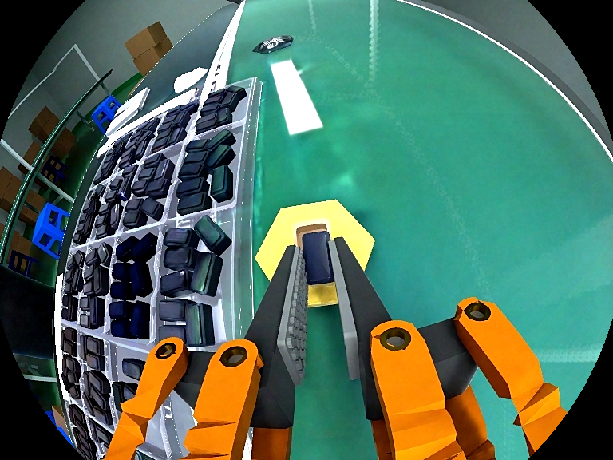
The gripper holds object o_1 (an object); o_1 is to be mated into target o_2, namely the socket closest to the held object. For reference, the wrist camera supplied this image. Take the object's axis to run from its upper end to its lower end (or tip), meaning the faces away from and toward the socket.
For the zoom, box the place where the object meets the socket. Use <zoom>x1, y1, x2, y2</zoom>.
<zoom>250, 200, 390, 340</zoom>
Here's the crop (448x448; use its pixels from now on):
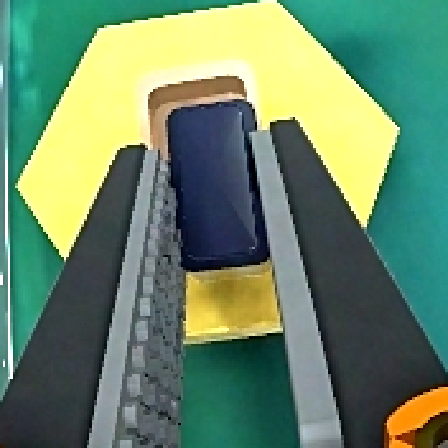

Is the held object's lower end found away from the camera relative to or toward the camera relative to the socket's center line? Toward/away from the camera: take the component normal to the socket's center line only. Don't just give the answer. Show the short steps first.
Lower end at [224, 201], socket at [204, 158]
Gap along the axis ≈ 1.4 mm
Pushed straight in, it lands at [224, 203]
Its miss has a component of 48.8 px toward the camera
Scale that way ≈ 5.48 px/mm
Offset = 48.8 / 5.48 = 8.9 mm
Final answer: Toward

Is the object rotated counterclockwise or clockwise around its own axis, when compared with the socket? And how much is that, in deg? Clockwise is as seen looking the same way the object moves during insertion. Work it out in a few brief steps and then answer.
Across its lower end, its midline runs from [182, 206] to [266, 195]
Matched to the socket, that would run from [182, 207] to [266, 194]
So it's rolled about 1° clockwise
Final answer: Clockwise, 1°

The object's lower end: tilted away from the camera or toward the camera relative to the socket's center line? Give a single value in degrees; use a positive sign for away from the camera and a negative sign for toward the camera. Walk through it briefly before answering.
If it were straight, the object would be seen about 16° from end-on
It's seen about 16° from end-on
Its upper end leans 16 - 16 = 0°
Final answer: 0

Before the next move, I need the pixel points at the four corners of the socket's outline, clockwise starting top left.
[145, 87], [243, 72], [268, 235], [161, 251]

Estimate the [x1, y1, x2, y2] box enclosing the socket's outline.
[145, 72, 268, 251]

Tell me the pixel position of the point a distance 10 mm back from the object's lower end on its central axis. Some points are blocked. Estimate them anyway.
[217, 184]

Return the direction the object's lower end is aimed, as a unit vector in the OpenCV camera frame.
[0.16, 0.40, 0.90]

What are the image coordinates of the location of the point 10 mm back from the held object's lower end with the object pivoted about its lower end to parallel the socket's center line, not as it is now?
[218, 183]

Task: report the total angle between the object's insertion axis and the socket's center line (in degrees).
1°
